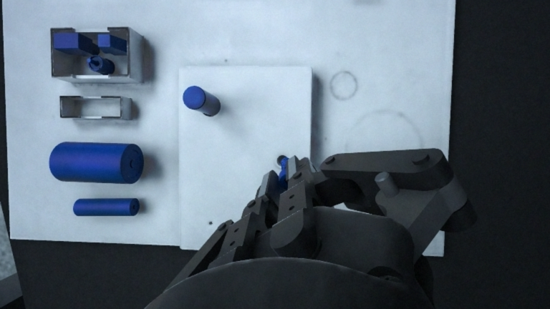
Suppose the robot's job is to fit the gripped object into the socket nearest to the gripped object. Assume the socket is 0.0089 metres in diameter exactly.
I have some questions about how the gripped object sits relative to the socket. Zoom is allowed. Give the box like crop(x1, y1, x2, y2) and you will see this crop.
crop(230, 130, 330, 230)
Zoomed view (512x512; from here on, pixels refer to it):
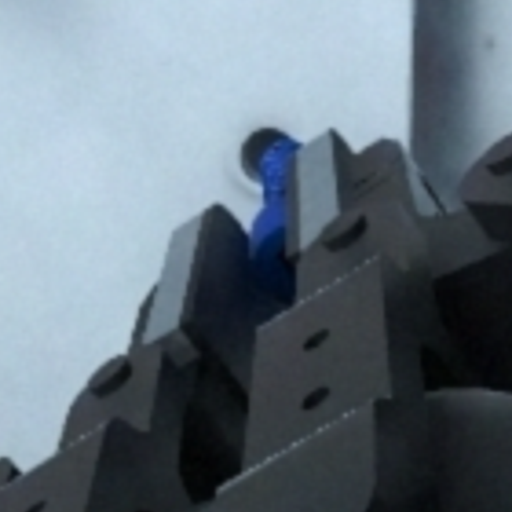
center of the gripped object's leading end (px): (289, 165)
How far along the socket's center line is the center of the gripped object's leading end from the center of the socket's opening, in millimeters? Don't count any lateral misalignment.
Hard to tell from nearly end-on: about 8 to 31 mm. A side view would settle it.
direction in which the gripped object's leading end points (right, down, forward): [-0.02, -0.43, 0.90]
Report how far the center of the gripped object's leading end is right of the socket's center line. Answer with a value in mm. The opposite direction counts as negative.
3.4
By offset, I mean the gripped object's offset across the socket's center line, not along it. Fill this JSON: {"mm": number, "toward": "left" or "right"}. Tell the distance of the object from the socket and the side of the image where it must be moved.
{"mm": 3.4, "toward": "left"}
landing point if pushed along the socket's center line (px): (291, 156)
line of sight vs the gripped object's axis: 27.1°
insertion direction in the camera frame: [0.06, -0.05, 1.00]
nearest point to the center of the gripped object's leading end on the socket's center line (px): (265, 165)
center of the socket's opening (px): (269, 157)
